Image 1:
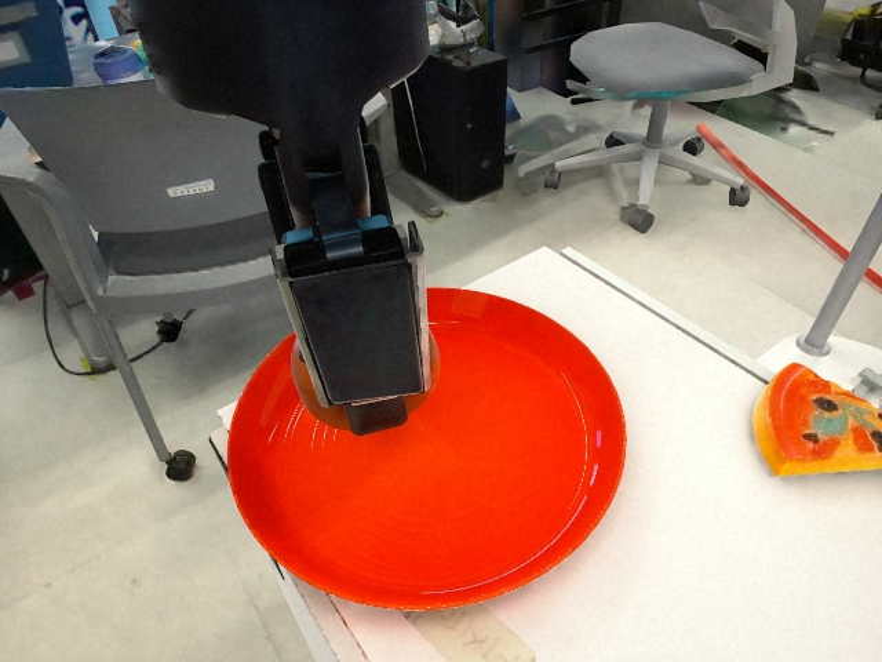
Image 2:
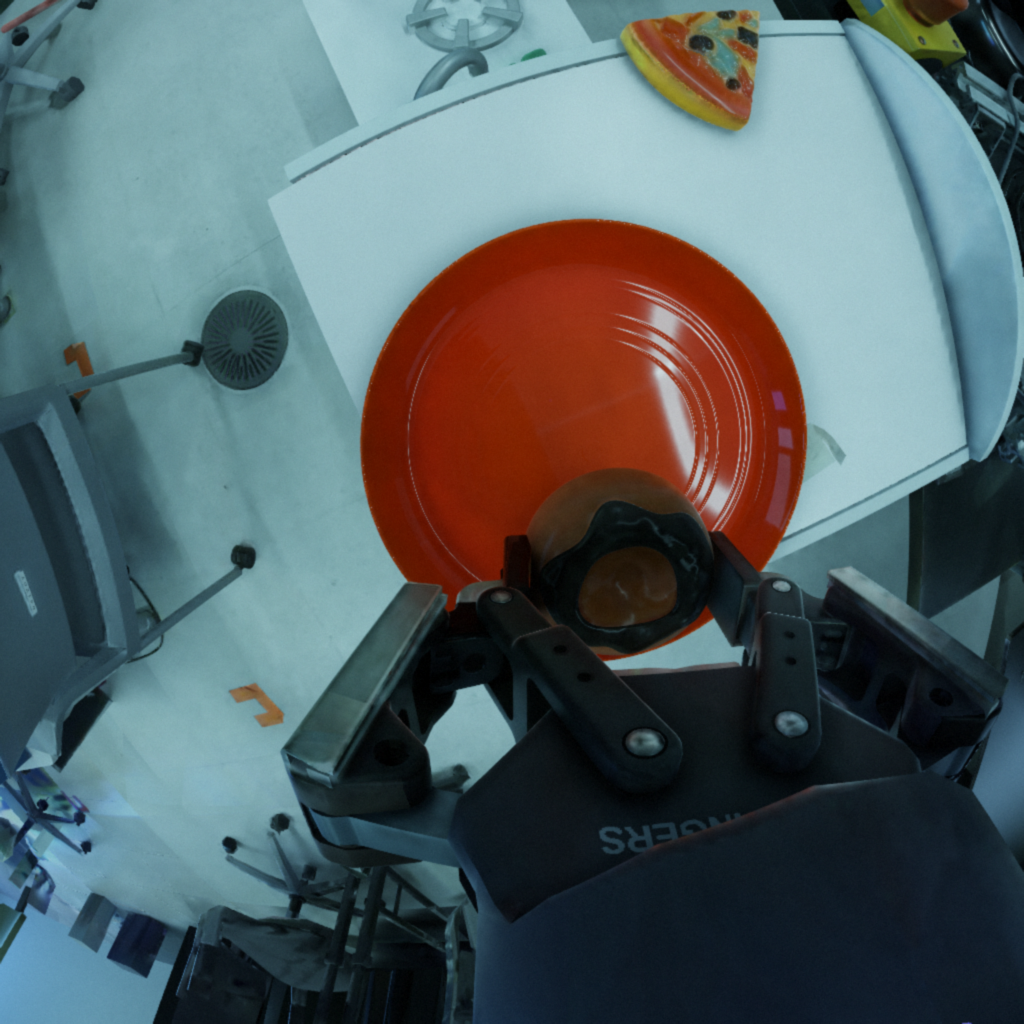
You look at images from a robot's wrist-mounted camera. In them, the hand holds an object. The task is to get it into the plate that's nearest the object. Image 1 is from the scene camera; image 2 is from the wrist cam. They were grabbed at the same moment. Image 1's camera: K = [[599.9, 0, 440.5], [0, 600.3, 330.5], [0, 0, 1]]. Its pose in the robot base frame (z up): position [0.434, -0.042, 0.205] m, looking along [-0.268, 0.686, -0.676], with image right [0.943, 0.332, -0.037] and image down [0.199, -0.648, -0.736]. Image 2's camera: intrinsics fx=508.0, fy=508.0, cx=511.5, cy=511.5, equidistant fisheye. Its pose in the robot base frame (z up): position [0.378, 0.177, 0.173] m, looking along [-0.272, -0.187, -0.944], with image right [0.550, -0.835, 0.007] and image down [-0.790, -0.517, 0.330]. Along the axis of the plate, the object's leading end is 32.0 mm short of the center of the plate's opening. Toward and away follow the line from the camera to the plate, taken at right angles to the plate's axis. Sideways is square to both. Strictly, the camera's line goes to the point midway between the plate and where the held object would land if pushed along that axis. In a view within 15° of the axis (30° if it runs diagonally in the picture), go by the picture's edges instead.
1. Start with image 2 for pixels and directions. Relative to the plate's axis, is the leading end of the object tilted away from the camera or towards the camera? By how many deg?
4° towards
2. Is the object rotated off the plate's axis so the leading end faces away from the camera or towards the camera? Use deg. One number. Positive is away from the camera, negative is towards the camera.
-4
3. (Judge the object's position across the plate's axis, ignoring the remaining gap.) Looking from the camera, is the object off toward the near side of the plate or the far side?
Far side
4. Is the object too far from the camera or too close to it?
Too far from the camera, by 20.1 mm.
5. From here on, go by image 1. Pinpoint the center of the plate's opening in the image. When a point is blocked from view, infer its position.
(428,411)
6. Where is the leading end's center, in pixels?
(369,374)
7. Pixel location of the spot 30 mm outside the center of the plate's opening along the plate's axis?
(424,366)
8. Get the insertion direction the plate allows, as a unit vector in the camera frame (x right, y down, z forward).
[0.04, 0.74, 0.68]
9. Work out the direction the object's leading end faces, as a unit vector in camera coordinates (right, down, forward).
[0.11, 0.71, 0.70]
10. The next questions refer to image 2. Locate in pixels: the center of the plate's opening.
(601,459)
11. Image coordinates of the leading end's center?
(612,551)
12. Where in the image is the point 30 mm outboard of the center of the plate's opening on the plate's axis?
(617,481)
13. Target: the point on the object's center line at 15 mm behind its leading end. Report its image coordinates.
(621,574)
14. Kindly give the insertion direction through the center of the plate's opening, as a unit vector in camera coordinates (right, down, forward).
[-0.01, -0.33, 0.94]
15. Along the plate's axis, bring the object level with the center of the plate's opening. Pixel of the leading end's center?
(597,519)
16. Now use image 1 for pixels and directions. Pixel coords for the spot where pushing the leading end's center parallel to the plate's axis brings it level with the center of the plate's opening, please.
(377,421)
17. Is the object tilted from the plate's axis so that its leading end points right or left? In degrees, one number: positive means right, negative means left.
+5
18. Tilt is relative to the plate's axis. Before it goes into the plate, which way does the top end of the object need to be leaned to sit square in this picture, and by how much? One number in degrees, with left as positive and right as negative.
-5°
